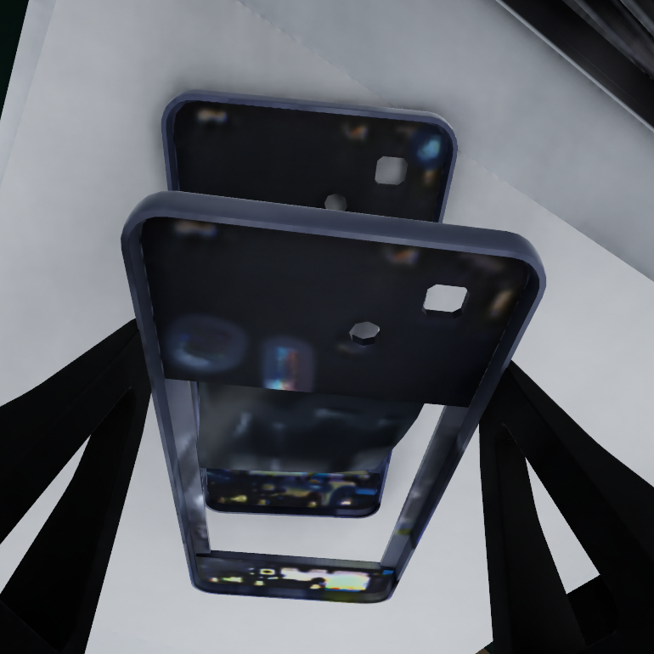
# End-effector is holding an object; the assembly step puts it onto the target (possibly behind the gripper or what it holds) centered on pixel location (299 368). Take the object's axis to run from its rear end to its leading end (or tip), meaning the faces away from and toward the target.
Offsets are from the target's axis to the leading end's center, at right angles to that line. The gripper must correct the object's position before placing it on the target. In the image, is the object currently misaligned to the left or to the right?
To the right
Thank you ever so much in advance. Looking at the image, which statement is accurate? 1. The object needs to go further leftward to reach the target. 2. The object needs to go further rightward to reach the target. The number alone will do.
1
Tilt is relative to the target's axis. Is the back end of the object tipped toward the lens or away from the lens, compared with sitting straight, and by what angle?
Away from the lens, 8.4°
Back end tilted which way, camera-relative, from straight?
Away from the camera.
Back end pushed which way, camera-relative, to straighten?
Toward the camera.
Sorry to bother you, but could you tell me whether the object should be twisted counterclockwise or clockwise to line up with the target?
Counterclockwise
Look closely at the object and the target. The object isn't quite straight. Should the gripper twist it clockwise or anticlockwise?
anticlockwise
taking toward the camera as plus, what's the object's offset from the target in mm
-5.3 mm
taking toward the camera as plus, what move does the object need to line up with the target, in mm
+5.3 mm
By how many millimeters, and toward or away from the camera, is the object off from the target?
5.3 mm away from the camera.
